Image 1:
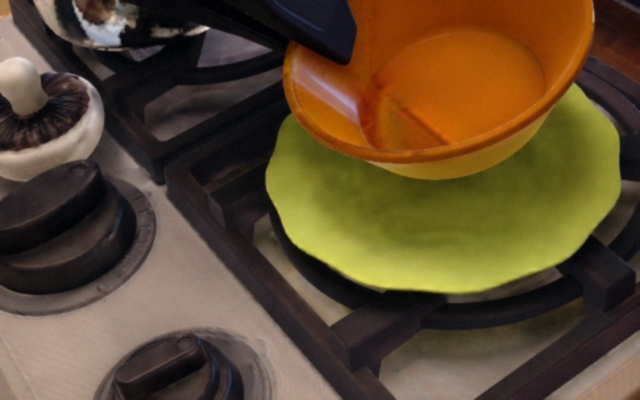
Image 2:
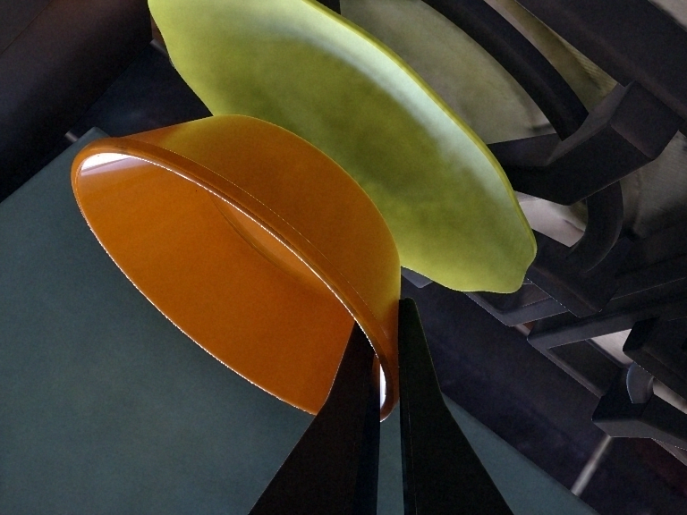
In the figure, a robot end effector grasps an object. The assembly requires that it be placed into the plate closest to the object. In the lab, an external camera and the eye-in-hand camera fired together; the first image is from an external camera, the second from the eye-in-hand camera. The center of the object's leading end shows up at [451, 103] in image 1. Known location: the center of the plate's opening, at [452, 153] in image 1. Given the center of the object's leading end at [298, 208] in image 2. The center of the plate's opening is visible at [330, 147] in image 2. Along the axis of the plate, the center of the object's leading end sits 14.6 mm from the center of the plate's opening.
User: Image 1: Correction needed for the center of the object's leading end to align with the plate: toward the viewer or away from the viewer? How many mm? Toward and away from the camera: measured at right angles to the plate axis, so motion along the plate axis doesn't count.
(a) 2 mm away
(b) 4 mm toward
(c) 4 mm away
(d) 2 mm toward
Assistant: b
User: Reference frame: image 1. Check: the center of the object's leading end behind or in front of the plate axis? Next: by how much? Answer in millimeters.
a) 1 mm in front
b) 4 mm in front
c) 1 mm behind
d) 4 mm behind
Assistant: d
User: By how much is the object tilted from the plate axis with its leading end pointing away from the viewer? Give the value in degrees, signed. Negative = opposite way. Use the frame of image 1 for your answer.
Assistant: 6
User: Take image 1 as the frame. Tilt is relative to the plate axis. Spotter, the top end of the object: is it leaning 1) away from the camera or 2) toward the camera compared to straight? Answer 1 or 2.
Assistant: 2
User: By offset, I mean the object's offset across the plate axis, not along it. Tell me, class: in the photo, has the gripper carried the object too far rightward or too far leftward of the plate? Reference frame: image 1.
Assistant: It has carried it too far rightward.
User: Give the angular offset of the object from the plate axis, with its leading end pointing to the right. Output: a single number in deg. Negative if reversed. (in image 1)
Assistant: 8
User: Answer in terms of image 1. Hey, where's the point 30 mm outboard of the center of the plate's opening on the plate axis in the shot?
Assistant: [446, 67]
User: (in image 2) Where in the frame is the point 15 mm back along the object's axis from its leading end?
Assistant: [258, 258]
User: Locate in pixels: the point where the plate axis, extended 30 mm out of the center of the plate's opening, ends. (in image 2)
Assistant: [246, 252]
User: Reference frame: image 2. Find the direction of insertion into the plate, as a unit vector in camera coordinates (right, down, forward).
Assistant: [0.58, -0.76, 0.27]
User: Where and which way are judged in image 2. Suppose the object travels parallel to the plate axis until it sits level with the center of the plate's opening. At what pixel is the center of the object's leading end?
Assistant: [338, 159]
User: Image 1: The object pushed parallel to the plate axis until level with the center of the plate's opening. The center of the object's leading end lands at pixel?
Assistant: [454, 143]
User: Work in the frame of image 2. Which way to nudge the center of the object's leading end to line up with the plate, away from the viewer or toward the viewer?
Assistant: toward
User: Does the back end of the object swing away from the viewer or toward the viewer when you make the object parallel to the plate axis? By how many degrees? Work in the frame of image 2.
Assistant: away, 11°
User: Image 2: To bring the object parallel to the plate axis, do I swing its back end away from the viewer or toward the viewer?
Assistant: away
